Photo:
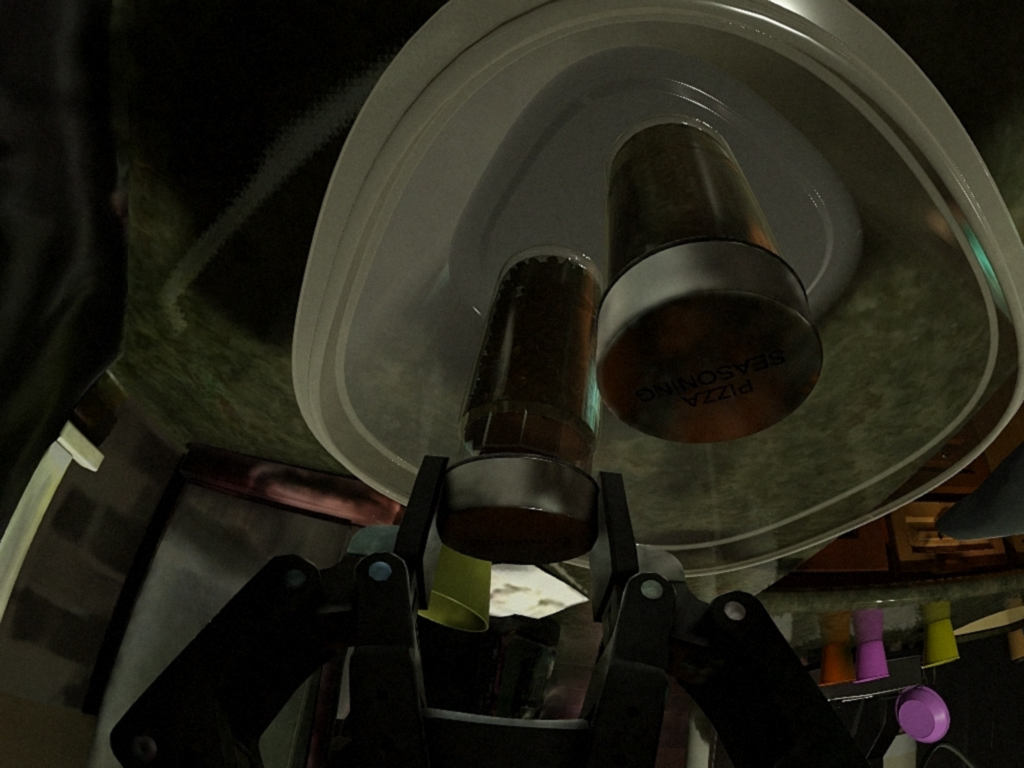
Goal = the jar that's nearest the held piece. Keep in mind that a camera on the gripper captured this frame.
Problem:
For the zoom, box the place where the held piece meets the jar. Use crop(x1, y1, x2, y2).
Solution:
crop(430, 380, 710, 660)
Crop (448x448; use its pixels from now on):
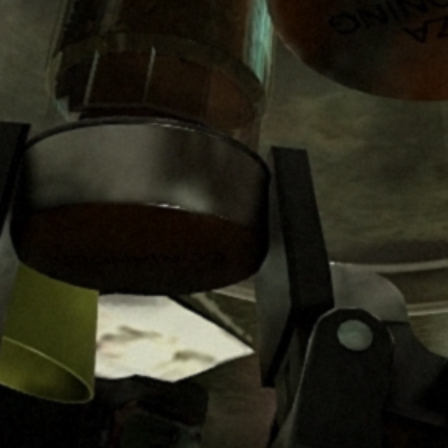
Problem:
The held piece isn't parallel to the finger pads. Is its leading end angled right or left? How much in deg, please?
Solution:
0°
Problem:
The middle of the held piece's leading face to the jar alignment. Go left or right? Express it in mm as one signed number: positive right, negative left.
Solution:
0.0
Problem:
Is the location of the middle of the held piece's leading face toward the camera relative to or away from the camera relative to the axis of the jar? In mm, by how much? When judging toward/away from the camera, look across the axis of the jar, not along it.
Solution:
away, 3.3 mm
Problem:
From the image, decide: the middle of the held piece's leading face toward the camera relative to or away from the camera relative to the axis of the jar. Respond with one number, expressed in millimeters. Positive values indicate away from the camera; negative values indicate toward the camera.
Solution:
+3.3
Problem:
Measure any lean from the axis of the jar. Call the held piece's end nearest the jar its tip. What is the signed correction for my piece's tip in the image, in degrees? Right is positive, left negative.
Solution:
5°
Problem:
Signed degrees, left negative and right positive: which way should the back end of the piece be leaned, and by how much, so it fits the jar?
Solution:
-5°
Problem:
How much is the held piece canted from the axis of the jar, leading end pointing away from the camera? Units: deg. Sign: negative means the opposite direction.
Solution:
+1
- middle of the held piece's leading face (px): (141, 180)
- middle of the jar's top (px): (145, 161)
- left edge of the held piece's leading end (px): (13, 166)
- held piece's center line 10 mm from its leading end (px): (137, 233)
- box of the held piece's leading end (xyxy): [13, 112, 272, 230]
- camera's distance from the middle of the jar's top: 13.3 cm
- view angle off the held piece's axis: 64°
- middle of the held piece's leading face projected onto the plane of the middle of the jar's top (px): (143, 170)
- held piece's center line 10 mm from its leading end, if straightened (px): (132, 232)
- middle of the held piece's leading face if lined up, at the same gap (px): (143, 172)
